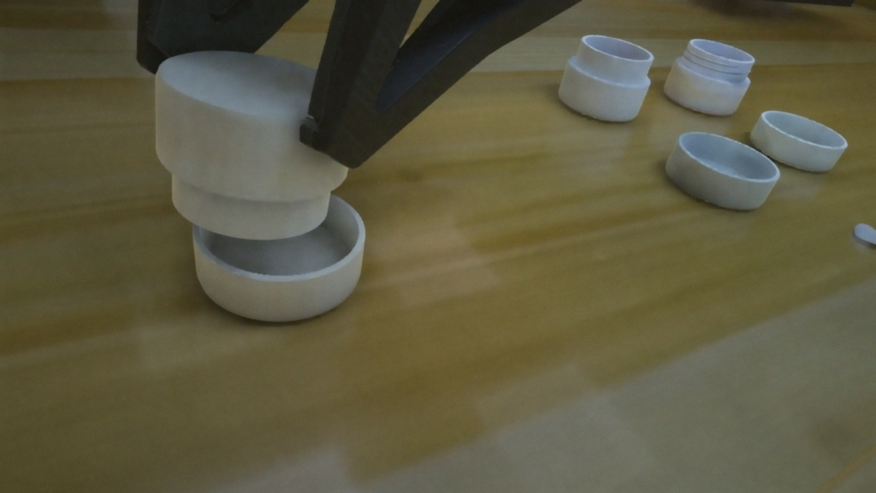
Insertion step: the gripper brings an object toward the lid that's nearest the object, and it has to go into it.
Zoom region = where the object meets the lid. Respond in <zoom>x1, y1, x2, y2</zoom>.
<zoom>70, 0, 480, 410</zoom>
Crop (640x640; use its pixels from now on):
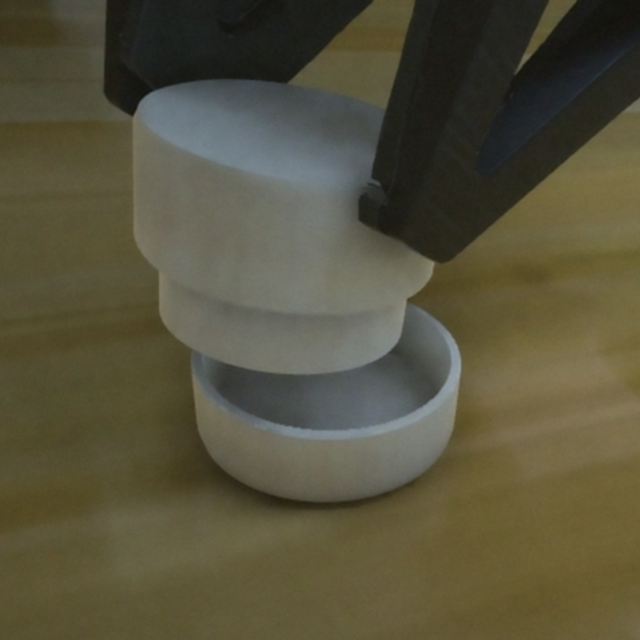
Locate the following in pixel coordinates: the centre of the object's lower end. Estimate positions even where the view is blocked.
(286, 312)
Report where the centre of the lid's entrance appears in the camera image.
(331, 352)
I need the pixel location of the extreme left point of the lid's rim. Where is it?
(202, 351)
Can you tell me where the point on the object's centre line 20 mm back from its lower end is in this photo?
(299, 159)
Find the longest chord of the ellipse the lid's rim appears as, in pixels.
249 px
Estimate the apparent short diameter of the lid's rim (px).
142 px
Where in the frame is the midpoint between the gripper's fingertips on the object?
(276, 168)
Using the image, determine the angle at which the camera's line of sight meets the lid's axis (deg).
54 degrees
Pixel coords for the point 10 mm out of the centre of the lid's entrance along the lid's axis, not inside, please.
(332, 286)
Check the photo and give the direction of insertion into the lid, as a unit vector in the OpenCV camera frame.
[-0.18, 0.79, 0.59]
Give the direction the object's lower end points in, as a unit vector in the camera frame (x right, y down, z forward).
[-0.24, 0.83, 0.50]
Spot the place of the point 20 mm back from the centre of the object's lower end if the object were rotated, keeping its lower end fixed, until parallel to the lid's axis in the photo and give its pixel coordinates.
(282, 163)
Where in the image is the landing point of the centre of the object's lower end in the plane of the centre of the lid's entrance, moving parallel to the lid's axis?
(286, 344)
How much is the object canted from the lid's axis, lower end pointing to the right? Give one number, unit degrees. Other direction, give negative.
-5
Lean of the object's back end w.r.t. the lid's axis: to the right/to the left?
Right
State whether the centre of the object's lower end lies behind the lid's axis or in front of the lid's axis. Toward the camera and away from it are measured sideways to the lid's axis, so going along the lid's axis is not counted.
Behind
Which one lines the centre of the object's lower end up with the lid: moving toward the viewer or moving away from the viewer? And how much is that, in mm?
Toward, 1.6 mm
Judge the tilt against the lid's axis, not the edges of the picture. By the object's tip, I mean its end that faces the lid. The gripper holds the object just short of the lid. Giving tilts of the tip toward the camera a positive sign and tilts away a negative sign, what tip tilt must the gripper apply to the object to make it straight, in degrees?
-5°
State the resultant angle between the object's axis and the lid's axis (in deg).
7 degrees
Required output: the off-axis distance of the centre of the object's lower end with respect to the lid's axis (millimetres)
5.8 mm
